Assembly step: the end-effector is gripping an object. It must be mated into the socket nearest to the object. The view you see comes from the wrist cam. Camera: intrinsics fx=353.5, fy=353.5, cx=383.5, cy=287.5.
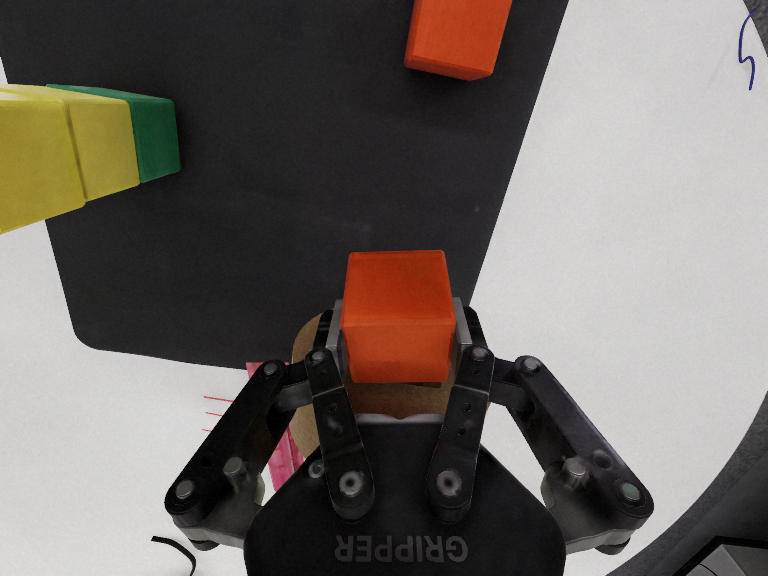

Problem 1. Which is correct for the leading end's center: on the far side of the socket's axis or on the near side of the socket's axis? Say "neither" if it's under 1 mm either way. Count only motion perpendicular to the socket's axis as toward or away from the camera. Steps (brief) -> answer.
Leading end at (398, 345), socket at (395, 353)
Gap along the axis ≈ 12.2 mm
Pushed straight in, it lands at (394, 361)
Its miss has a component of 7.6 px to the near side
Scale that way ≈ 1.03 px/mm
Offset = 7.6 / 1.03 = 7.4 mm
Final answer: near side
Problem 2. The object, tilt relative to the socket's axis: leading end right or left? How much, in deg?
9° right
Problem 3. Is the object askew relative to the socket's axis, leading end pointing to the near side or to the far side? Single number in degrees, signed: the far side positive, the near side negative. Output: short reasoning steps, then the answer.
If it were straight, the object would be seen about 55° from end-on
It's seen about 36° from end-on
Its tail end leans 55 - 36 = 19° to the near side, so its leading end points to the far side
Final answer: 19
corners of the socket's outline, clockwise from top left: (356, 324), (430, 335), (442, 388), (350, 377)
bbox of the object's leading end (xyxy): [352, 311, 447, 384]
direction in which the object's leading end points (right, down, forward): [0.05, 0.71, 0.70]
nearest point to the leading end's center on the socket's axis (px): (398, 337)
